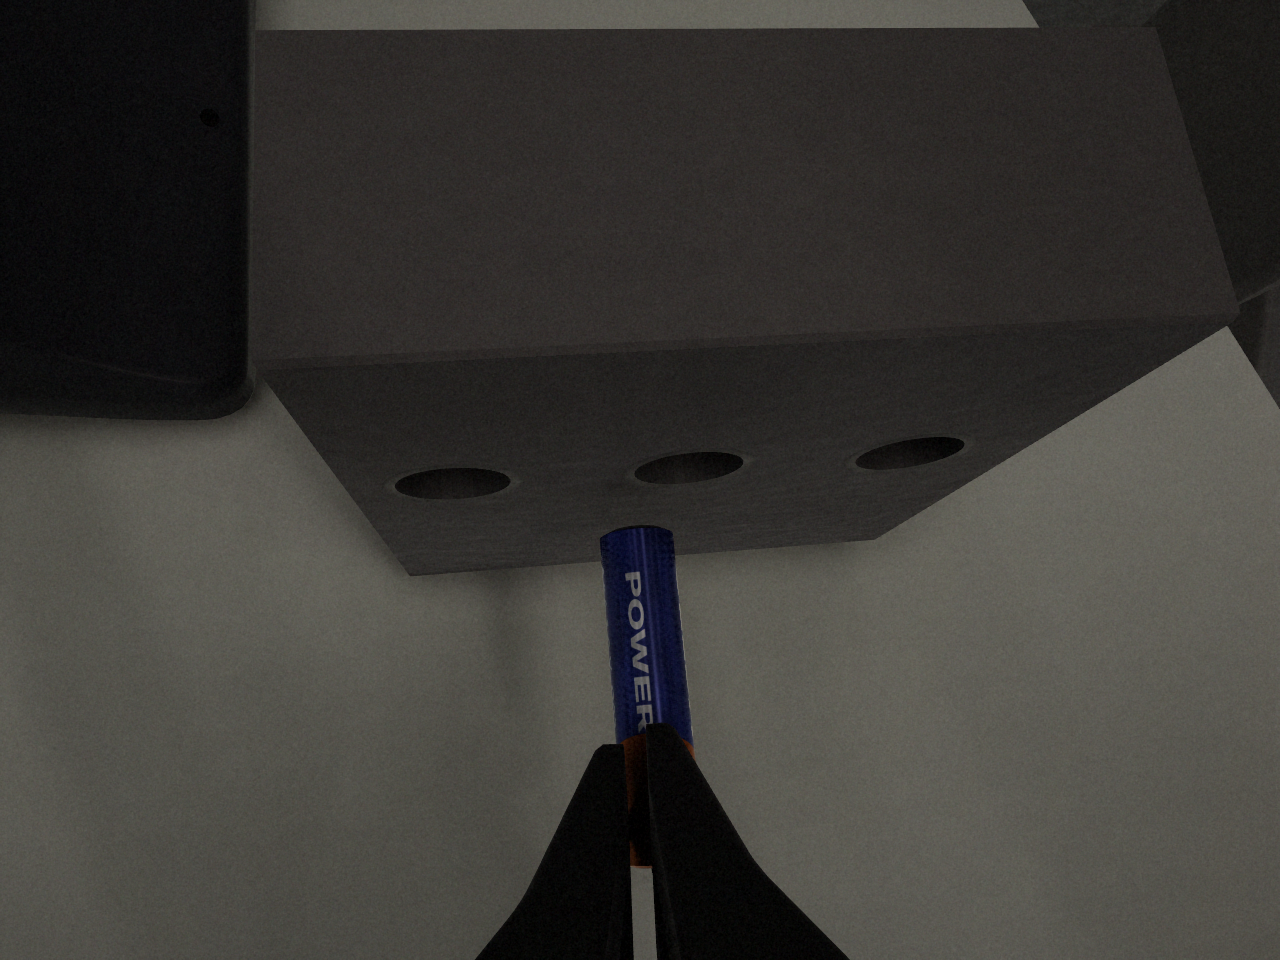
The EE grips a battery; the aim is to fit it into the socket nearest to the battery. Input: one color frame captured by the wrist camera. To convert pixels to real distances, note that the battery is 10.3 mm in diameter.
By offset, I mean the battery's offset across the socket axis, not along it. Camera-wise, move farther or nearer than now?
Nearer
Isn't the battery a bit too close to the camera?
No
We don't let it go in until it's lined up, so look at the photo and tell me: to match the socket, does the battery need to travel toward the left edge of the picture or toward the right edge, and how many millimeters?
Toward the right edge, 8 mm
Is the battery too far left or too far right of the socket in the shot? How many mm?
Left, 8 mm
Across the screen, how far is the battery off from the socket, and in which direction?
8 mm to the left
